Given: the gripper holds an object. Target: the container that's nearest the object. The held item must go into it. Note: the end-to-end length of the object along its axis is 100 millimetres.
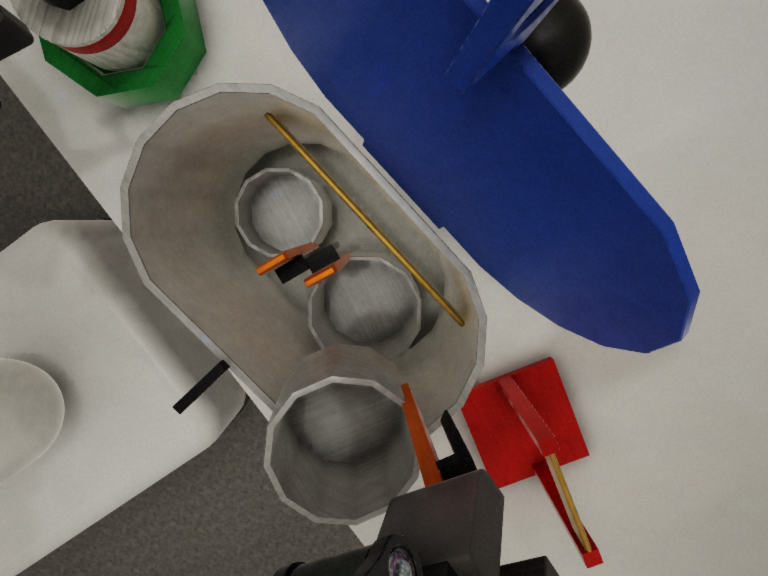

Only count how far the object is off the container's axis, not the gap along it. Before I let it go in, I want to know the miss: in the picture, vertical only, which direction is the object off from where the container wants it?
Down
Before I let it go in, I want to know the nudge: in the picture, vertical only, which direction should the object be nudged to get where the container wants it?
Up
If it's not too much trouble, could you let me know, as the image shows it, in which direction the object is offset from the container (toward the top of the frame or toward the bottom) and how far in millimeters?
Toward the bottom of the frame, 20.2 mm
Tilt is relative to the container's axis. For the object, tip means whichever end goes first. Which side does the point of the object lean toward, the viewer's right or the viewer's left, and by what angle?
The viewer's left, 5°
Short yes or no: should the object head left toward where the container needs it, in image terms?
No
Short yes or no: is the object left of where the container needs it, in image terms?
Yes
